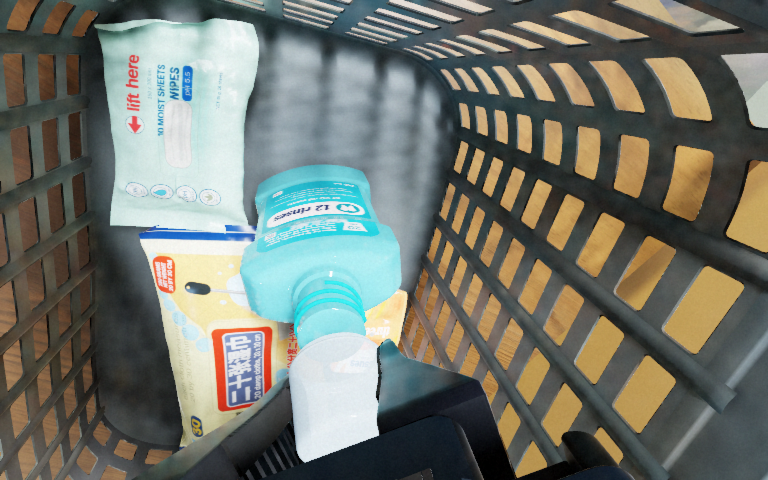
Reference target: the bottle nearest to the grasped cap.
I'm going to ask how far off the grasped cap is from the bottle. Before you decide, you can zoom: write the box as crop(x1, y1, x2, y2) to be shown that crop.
crop(230, 290, 410, 470)
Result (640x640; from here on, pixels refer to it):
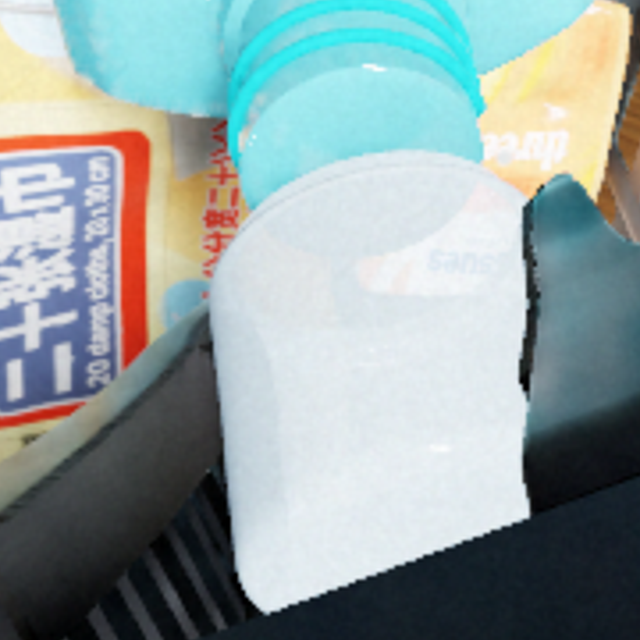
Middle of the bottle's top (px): (364, 171)
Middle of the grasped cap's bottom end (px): (376, 245)
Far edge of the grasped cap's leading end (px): (385, 325)
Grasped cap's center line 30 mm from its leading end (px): (427, 530)
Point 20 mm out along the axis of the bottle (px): (382, 308)
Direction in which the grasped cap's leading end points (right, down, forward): [-0.24, -0.62, 0.75]
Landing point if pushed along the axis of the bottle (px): (369, 191)
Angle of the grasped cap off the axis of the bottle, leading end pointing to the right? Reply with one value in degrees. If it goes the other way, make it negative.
-2
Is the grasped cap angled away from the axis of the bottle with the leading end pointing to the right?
No
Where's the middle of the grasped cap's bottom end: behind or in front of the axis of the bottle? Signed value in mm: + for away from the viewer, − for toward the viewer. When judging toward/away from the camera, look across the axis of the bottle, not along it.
3
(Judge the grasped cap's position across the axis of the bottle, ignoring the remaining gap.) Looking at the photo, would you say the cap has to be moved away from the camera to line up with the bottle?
No
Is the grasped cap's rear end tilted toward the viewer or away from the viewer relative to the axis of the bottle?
Away
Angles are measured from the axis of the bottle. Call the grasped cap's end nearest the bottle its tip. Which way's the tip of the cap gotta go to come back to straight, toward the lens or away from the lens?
Away
